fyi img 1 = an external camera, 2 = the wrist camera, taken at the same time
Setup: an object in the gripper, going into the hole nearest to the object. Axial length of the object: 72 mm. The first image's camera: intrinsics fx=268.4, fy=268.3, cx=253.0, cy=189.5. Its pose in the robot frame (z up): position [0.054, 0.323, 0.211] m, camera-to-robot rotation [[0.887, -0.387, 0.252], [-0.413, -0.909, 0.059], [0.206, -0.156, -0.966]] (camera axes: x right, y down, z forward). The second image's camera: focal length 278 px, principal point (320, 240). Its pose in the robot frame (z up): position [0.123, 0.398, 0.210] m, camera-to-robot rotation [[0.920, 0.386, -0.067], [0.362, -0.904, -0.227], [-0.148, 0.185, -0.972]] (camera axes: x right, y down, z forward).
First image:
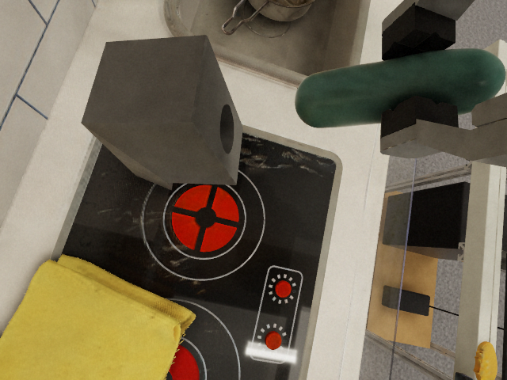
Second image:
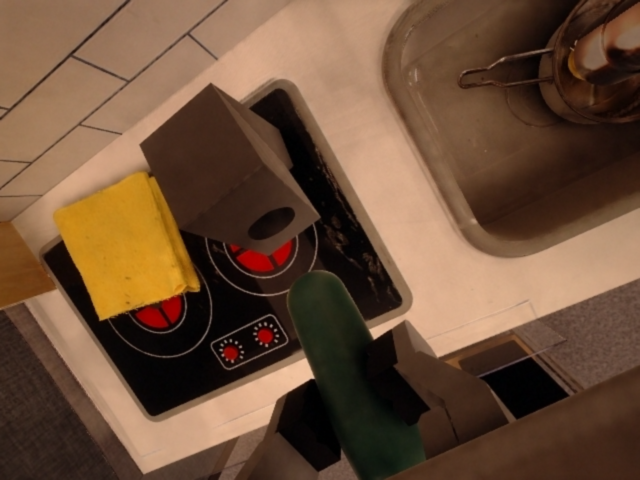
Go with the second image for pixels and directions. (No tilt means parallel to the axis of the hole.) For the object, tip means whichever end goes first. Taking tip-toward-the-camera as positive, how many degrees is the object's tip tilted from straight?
-12.6 degrees
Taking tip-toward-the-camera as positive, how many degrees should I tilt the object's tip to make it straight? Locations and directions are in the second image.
12.6 degrees
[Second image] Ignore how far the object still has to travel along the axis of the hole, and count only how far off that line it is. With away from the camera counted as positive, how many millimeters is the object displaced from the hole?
-14.9 mm
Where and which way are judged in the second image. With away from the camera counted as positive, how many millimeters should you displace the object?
14.9 mm
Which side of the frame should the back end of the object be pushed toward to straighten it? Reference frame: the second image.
Right
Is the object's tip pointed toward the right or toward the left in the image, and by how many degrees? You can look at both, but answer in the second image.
Toward the right, 6.0°
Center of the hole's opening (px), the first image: (227, 128)
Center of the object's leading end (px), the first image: (295, 103)
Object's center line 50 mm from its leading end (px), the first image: (426, 87)
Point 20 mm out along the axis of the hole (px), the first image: (265, 128)
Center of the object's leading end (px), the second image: (306, 276)
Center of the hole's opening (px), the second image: (272, 223)
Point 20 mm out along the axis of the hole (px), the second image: (292, 257)
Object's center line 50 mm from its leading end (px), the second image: (368, 409)
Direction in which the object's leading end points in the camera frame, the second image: [-0.41, -0.75, 0.52]
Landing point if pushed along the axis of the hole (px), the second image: (266, 210)
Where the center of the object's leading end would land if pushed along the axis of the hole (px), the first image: (220, 104)
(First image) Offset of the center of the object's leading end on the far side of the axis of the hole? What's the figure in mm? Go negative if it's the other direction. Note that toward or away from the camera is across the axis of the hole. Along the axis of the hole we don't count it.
-9.6
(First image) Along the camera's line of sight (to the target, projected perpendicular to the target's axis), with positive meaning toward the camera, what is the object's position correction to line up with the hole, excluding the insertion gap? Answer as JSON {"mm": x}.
{"mm": -9.6}
